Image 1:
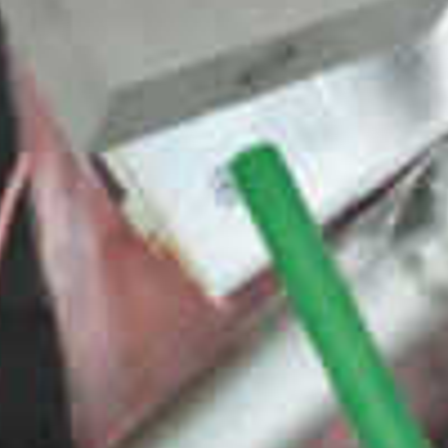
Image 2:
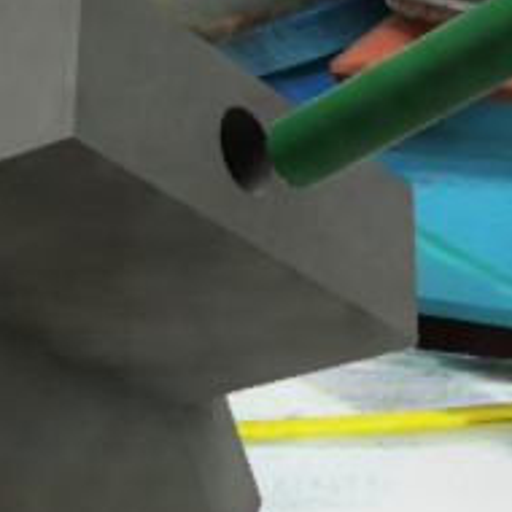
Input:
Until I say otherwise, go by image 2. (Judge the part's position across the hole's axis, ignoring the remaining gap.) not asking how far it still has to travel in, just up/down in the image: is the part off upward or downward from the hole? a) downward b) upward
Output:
a

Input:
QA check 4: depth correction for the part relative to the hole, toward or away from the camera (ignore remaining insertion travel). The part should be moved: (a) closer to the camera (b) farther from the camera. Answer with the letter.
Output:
b

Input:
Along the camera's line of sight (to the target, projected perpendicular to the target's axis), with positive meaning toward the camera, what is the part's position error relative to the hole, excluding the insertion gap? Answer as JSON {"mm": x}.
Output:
{"mm": 7}

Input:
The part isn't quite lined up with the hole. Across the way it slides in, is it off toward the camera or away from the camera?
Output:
toward

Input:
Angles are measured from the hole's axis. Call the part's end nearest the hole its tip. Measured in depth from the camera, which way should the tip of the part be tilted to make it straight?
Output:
Toward the camera

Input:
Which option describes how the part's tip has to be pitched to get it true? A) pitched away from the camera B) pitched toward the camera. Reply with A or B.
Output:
B

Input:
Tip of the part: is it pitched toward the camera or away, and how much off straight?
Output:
Away, 3°

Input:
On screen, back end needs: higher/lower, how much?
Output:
Lower, 10°

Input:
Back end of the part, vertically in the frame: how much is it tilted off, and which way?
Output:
10°, up
